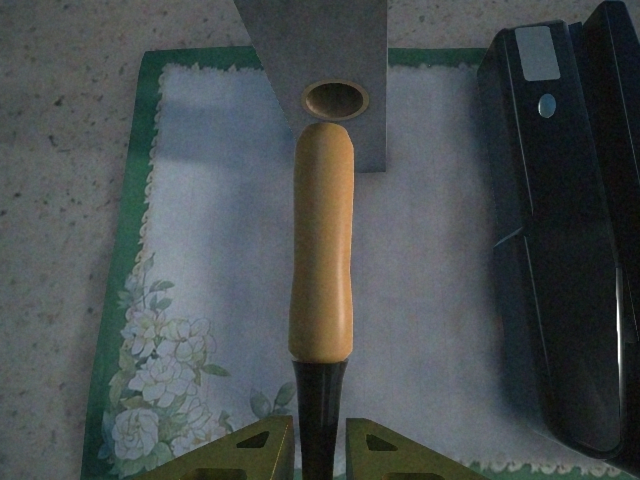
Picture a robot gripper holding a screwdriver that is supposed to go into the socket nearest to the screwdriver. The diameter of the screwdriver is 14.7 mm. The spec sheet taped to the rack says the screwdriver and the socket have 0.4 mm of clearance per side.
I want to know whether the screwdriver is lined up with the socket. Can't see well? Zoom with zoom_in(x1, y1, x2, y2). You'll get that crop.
zoom_in(120, 10, 470, 360)
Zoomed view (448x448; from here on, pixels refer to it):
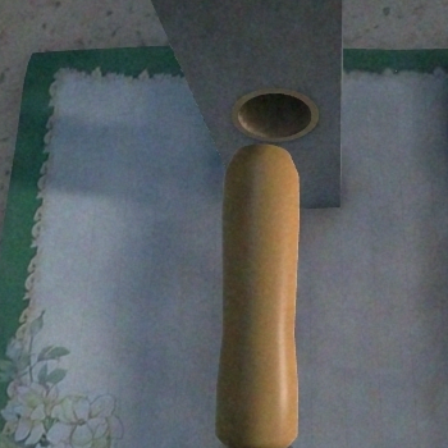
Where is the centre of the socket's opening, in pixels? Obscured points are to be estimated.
[274, 117]
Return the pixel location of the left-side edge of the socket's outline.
[238, 116]
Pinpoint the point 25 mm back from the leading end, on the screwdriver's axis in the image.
[259, 279]
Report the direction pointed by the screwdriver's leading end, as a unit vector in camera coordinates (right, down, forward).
[0.02, -0.99, 0.16]
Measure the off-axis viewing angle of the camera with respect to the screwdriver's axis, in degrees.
65
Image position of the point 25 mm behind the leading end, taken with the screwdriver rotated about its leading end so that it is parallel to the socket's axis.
[257, 276]
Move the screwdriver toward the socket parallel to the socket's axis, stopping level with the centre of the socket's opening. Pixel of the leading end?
[263, 97]
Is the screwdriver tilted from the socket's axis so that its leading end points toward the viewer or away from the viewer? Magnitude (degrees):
5° toward
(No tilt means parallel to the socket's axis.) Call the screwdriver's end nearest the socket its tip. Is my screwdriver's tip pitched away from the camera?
No.
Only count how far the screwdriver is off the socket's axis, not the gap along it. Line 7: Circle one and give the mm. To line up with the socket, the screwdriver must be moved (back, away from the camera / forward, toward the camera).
Back, away from the camera, 6.4 mm
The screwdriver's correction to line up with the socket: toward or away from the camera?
Away
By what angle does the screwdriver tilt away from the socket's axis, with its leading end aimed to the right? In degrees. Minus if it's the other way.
-1
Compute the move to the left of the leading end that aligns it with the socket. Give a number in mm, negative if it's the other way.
-2.5
